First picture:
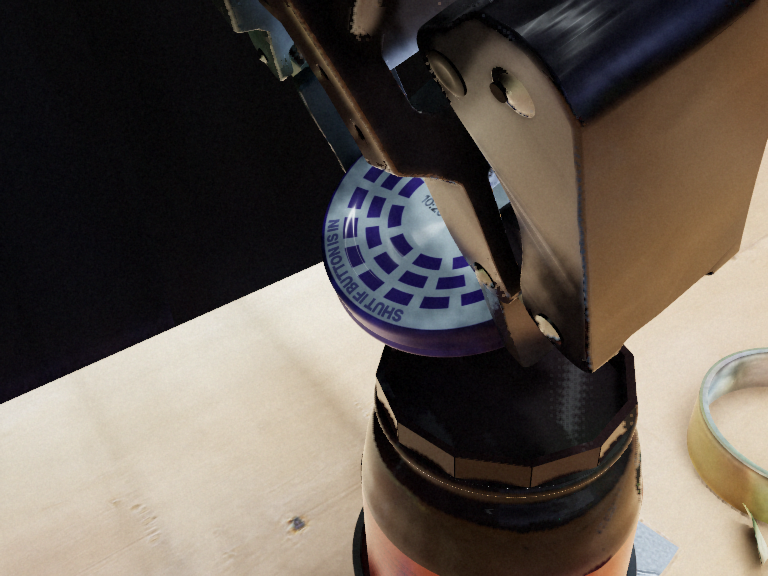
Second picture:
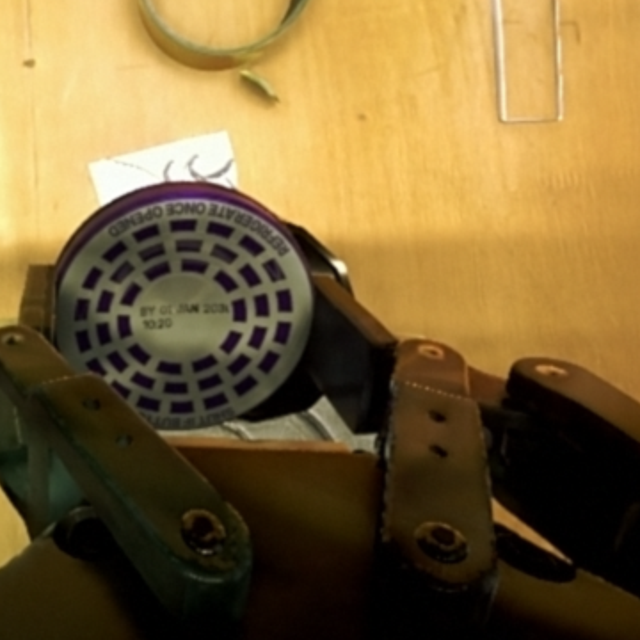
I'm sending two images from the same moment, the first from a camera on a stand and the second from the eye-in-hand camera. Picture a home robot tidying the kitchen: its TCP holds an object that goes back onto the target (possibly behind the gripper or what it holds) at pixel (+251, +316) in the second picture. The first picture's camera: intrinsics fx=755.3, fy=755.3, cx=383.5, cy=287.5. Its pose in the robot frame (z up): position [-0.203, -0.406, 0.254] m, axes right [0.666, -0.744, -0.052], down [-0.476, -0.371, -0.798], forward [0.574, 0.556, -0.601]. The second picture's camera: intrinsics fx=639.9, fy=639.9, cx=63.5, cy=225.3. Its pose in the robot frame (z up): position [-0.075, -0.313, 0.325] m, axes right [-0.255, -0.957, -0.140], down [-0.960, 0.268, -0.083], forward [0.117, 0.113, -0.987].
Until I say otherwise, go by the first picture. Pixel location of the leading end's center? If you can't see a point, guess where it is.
(462, 230)

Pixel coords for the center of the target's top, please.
(505, 364)

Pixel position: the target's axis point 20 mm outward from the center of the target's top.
(509, 296)

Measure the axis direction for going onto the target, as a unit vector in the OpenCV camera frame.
[0.05, 0.80, 0.60]

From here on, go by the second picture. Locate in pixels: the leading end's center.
(176, 304)

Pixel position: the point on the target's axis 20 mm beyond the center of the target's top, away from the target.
(263, 321)

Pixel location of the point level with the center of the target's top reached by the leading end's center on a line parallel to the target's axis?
(173, 301)

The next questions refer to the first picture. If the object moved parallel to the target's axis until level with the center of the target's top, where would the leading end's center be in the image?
(461, 310)

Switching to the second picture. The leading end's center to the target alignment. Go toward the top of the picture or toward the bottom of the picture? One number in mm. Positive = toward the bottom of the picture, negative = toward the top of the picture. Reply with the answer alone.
4

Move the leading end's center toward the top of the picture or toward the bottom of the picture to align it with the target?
down

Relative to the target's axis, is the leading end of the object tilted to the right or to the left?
left

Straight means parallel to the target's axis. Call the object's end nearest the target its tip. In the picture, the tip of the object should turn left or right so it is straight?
right

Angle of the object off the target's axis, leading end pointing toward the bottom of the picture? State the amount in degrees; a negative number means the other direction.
-24.4

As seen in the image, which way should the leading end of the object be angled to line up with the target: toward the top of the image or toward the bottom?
bottom

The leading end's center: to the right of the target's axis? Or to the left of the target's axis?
left

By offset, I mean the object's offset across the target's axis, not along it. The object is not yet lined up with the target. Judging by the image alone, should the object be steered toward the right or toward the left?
Toward the right

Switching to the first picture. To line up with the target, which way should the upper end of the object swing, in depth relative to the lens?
Away from the lens

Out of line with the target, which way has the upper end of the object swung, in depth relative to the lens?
Toward the lens

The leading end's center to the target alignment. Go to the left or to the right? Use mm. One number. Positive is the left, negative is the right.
-11

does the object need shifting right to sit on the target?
yes
